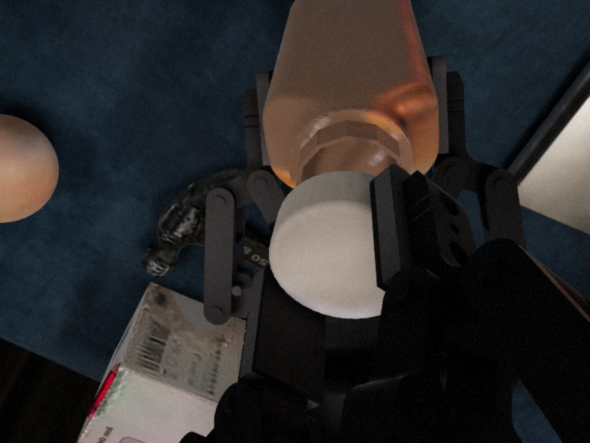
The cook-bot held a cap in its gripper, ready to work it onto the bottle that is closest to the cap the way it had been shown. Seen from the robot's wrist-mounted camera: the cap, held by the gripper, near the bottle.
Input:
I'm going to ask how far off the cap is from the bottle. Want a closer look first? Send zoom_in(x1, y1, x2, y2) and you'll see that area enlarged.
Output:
zoom_in(230, 80, 470, 320)
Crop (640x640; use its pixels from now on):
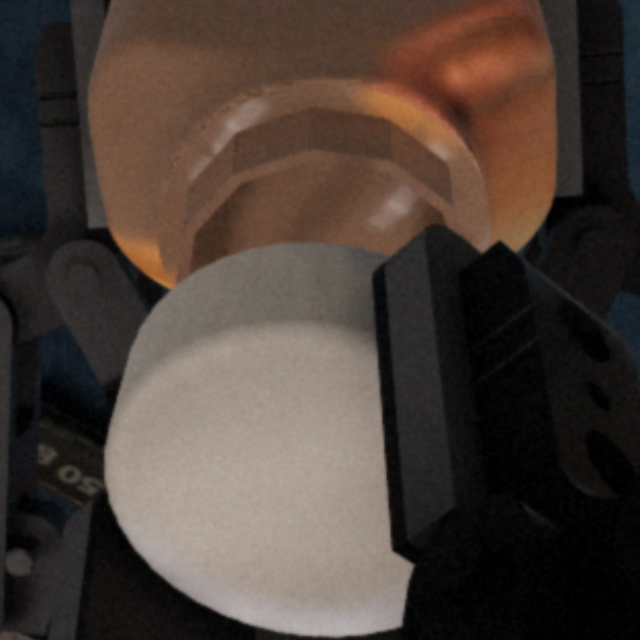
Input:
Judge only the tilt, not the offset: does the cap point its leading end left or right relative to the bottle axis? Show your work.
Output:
Leading end at (318, 401)
10 mm back along its center line: (310, 464)
If it were straight, that would be at (318, 461)
The difference has a component of 7.7 px left
At about 10.01 px/mm, that's 7.7 / 10.01 = 0.8 mm
Its rear end leans asin(0.8 / 10) = 5° that way, so its leading end points right
Answer: Right
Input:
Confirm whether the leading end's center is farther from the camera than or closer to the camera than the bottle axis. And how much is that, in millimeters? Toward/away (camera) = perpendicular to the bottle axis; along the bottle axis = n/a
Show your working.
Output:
Leading end at (318, 401), bottle at (323, 283)
Gap along the axis ≈ 24.1 mm
Pushed straight on, it lands at (318, 279)
Its miss has a component of 3.8 px closer to the camera
Scale that way ≈ 7.23 px/mm
Offset = 3.8 / 7.23 = 0.5 mm
Answer: Closer, 0.5 mm
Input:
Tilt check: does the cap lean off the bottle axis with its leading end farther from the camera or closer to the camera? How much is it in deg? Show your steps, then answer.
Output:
If it were straight, the cap would be seen about 36° from end-on
It's seen about 39° from end-on
Its rear end leans 39 - 36 = 3° farther from the camera, so its leading end points closer to the camera
Answer: Closer, 3 degrees
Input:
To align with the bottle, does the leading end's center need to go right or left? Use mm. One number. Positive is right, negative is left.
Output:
0.5
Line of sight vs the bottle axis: 32 degrees
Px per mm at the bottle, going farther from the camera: 7.2
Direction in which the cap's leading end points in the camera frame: [0.15, -0.61, 0.77]
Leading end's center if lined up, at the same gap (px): (323, 405)
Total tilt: 5 degrees
